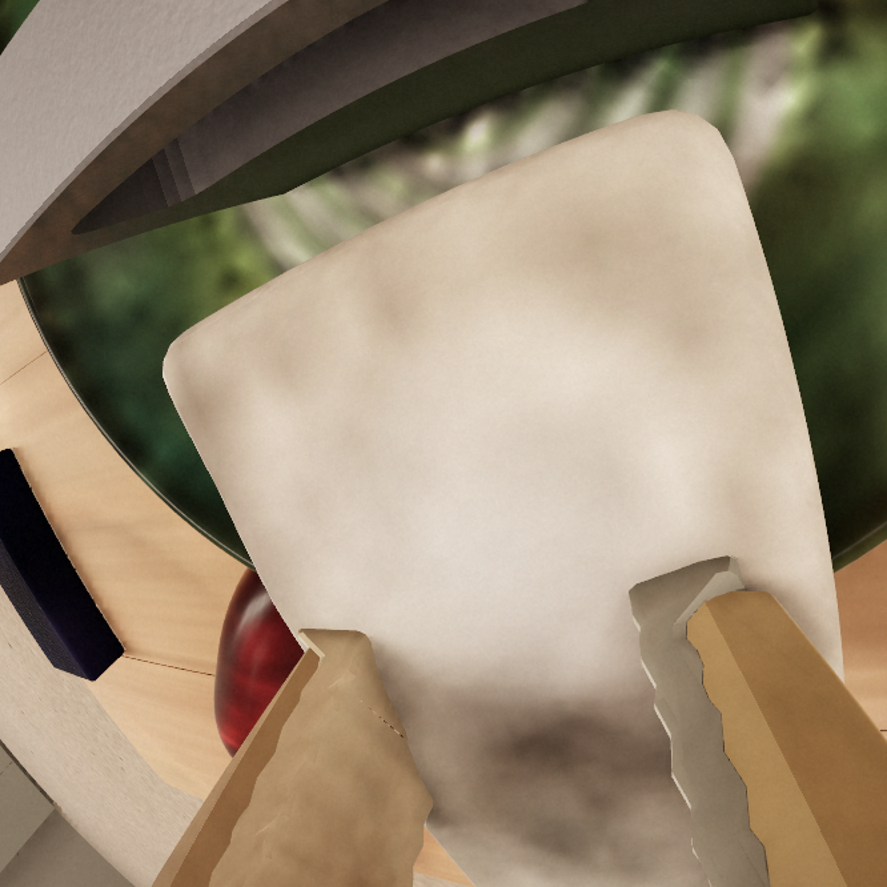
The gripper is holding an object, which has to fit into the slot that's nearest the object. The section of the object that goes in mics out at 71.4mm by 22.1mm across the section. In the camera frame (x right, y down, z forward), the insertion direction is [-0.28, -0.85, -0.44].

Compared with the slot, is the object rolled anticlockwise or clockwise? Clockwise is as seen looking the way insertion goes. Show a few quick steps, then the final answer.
Across its leading end, its midline runs from [198, 328] to [690, 106]
Matched to the slot, that would run from [221, 320] to [685, 99]
So it's rolled about 8° clockwise
So: Clockwise

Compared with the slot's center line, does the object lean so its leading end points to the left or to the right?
Left

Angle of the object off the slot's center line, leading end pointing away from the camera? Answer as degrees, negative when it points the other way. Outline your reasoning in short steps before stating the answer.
Leading end at [395, 220]
50 mm back along its center line: [549, 604]
If it were straight, that would be at [529, 589]
The difference has a component of 23.6 px nearer to the camera
At about 4.12 px/mm, that's 23.6 / 4.12 = 5.7 mm
Its tail end leans asin(5.7 / 50) = 7° that way, so its leading end points further from the camera
So: 7

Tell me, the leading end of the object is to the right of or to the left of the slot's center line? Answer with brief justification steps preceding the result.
Leading end at [395, 220], slot at [292, 102]
Gap along the axis ≈ 17.3 mm
Pushed straight in, it lands at [349, 81]
Its miss has a component of 60.5 px to the right
Scale that way ≈ 9.15 px/mm
Offset = 60.5 / 9.15 = 6.6 mm
So: Right
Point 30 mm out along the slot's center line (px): [377, 344]
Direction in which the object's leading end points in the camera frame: [-0.34, -0.88, -0.34]
